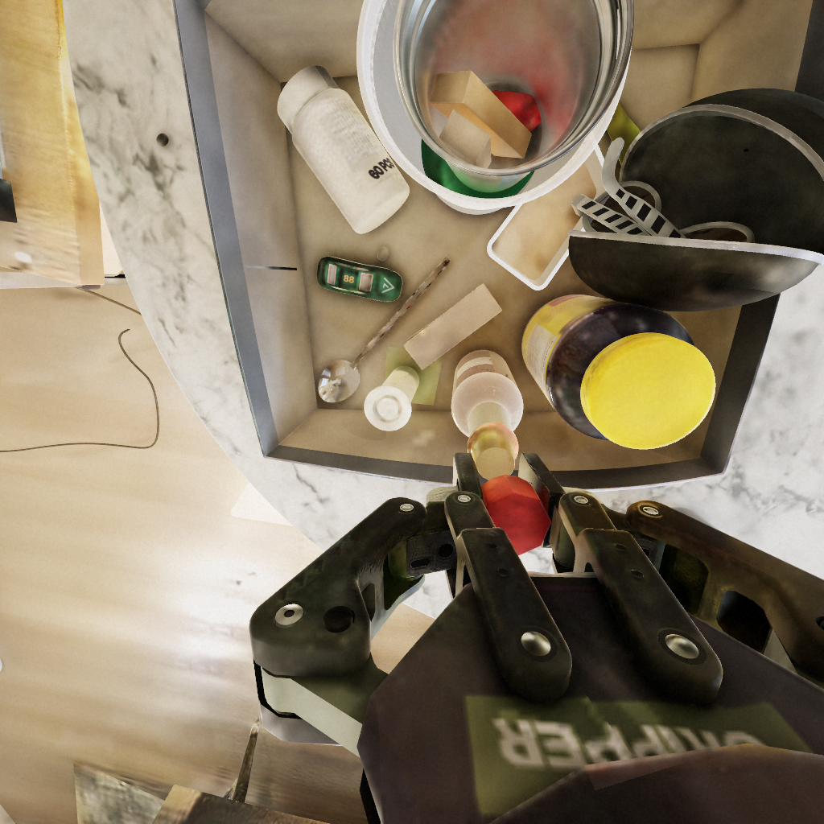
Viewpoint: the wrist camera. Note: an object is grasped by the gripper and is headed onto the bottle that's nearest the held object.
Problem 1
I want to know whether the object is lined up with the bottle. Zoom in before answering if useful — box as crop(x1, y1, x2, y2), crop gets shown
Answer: crop(400, 380, 580, 560)
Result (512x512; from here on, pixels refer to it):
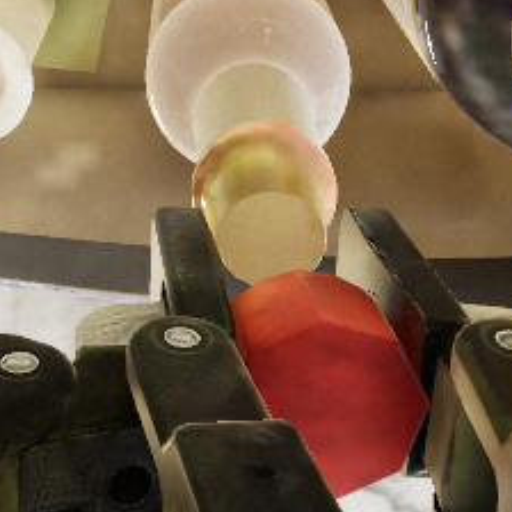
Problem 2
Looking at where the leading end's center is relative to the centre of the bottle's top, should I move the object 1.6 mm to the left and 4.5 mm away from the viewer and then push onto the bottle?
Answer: No. Tilt the object's rear end 8° to the left and 3° away from the viewer, pivoting on its leading end. Then make that move, and guide it straight on.
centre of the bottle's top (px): (271, 240)
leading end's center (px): (300, 353)
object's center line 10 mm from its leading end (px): (318, 393)
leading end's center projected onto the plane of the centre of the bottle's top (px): (276, 214)
